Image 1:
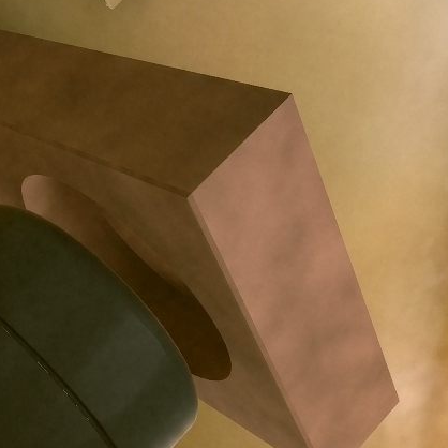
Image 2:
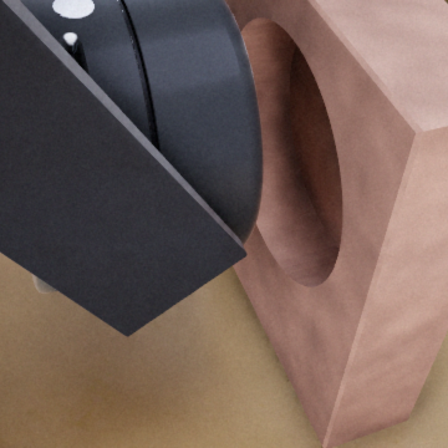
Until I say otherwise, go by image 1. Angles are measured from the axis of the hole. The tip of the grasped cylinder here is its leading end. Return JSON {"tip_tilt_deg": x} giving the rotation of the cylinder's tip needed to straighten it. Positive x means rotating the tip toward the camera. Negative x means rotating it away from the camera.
{"tip_tilt_deg": 3}
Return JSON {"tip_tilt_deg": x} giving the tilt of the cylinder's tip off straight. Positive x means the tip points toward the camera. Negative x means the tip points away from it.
{"tip_tilt_deg": -3}
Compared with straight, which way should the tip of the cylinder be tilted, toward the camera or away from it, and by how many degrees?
Toward the camera, 3°
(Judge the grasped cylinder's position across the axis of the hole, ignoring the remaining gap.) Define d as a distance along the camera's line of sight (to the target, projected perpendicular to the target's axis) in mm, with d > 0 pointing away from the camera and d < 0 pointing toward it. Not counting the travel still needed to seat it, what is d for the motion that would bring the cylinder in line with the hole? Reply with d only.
10
